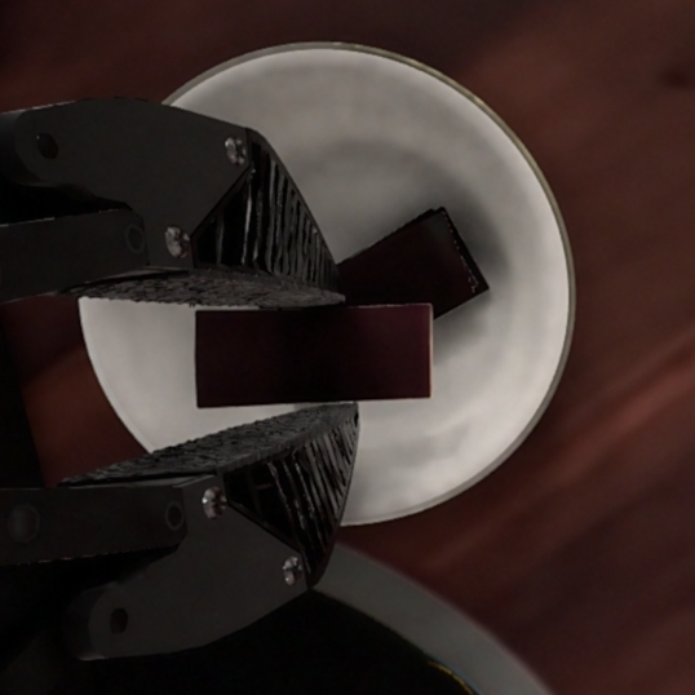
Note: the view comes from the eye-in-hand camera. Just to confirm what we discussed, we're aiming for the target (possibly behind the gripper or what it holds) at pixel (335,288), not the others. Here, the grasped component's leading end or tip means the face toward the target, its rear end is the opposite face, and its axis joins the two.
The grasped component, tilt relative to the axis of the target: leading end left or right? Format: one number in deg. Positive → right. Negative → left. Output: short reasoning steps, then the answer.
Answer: Leading end at [317, 355]
10 mm back along its center line: [305, 357]
If it were straight, that would be at [306, 357]
The difference has a component of 0.4 px left
At about 4.81 px/mm, that's 0.4 / 4.81 = 0.1 mm
Its rear end leans asin(0.1 / 10) = 1° that way, so its leading end points right
So: 1
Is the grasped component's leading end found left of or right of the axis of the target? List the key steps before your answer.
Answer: Leading end at [317, 355], target at [335, 288]
Gap along the axis ≈ 3.3 mm
Pushed straight in, it lands at [320, 355]
Its miss has a component of 15.9 px left
Scale that way ≈ 4.49 px/mm
Offset = 15.9 / 4.49 = 3.5 mm
So: Left
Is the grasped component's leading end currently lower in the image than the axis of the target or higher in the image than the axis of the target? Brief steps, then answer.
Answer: Leading end at [317, 355], target at [335, 288]
Gap along the axis ≈ 3.3 mm
Pushed straight in, it lands at [320, 355]
Its miss has a component of 66.9 px down in the image
Scale that way ≈ 4.36 px/mm
Offset = 66.9 / 4.36 = 15.3 mm
So: Lower
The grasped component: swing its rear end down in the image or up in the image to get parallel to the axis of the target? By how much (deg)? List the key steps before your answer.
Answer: Leading end at [317, 355]
10 mm back along its center line: [305, 357]
If it were straight, that would be at [306, 357]
The difference has a component of 0.1 px down in the image
At about 4.64 px/mm, that's 0.1 / 4.64 = 0.0 mm
Its rear end leans asin(0.0 / 10) = 0° that way
So: 0 degrees
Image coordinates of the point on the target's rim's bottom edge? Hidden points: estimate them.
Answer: [339, 507]
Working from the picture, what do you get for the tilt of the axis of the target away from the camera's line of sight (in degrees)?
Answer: 12 degrees
